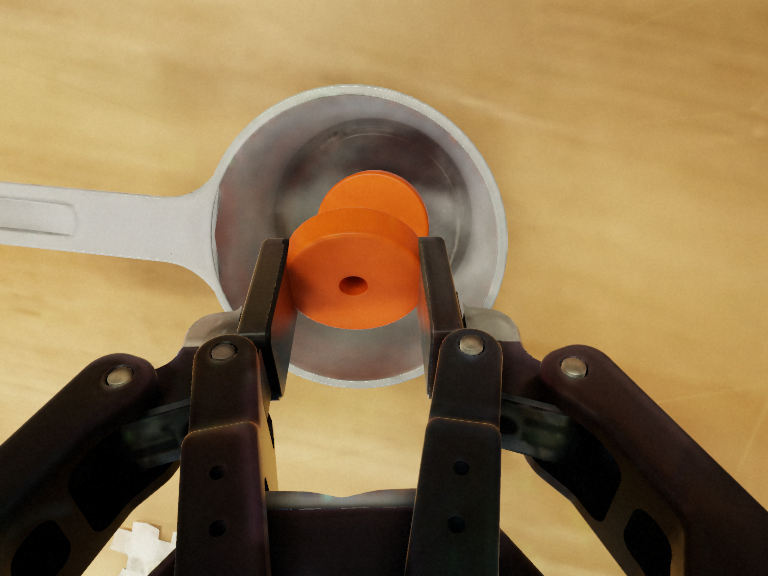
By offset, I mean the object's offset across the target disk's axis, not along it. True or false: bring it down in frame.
False

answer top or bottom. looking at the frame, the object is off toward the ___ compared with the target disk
bottom

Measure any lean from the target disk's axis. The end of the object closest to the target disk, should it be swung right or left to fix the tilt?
It should be swung right.

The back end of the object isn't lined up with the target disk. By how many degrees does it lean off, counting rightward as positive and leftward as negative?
+5°

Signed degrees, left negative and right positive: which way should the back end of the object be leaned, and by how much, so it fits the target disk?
-5°

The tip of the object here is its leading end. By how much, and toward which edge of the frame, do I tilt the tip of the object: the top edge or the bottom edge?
34° toward the bottom edge

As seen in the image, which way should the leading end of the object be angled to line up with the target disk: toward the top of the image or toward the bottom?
bottom

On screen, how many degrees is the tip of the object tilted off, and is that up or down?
34°, up
